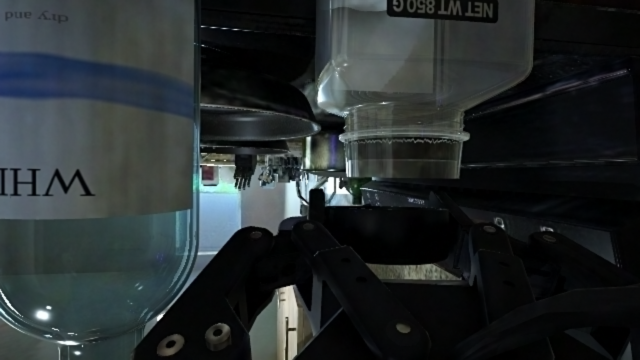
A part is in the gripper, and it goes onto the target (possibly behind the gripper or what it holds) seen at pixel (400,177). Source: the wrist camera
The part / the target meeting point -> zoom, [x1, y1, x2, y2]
[230, 80, 500, 350]
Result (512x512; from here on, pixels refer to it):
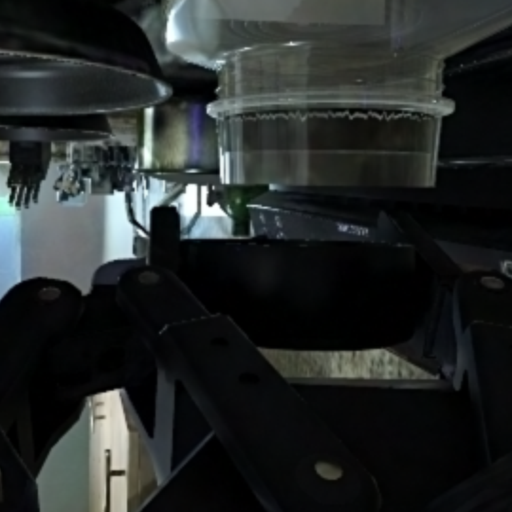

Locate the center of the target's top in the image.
(323, 184)

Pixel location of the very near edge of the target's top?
(326, 185)

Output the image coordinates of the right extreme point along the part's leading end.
(412, 244)

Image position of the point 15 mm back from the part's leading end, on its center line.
(290, 305)

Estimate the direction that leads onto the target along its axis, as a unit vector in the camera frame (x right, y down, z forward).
[0.02, -1.00, -0.02]

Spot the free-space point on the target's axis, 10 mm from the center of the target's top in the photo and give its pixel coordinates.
(322, 226)

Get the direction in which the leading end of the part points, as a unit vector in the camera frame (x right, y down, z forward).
[0.02, -1.00, 0.05]

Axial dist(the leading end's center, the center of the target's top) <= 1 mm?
no

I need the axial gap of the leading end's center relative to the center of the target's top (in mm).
13.8

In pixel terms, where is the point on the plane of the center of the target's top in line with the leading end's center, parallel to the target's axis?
(292, 184)

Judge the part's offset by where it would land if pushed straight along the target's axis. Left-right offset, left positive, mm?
7.2 mm

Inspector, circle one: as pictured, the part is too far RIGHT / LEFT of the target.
Left

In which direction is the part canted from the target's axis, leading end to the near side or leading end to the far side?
far side

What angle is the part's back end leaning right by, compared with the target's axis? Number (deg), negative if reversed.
1

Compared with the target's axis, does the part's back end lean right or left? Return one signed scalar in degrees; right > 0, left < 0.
1
